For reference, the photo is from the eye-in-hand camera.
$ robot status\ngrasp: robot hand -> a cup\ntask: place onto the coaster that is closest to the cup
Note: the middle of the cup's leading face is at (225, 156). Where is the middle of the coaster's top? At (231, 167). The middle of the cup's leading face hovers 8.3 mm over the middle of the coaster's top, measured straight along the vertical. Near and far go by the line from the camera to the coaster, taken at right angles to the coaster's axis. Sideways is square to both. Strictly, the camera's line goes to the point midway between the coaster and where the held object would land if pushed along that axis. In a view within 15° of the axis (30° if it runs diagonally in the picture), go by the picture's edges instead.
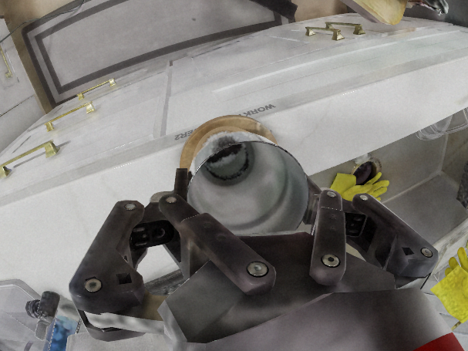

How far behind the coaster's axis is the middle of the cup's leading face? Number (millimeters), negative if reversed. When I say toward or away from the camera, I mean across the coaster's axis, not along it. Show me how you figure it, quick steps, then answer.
Leading end at (225, 156), coaster at (231, 167)
Gap along the axis ≈ 8.3 mm
Pushed straight on, it lands at (224, 152)
Its miss has a component of 16.5 px toward the viewer
Scale that way ≈ 0.93 px/mm
Offset = 16.5 / 0.93 = 17.7 mm
Final answer: -17.7

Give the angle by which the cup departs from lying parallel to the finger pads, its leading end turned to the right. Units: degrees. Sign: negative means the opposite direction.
-1

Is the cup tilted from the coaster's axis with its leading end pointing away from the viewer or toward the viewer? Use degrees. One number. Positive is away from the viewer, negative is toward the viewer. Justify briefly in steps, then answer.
If it were straight, the cup would be seen about 30° from end-on
It's seen about 16° from end-on
Its rear end leans 30 - 16 = 14° toward the viewer, so its leading end points away from the viewer
Final answer: 14
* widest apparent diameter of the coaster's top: 103 px
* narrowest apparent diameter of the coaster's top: 87 px
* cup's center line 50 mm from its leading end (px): (235, 173)
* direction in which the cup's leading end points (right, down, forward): [-0.01, -0.23, 0.97]
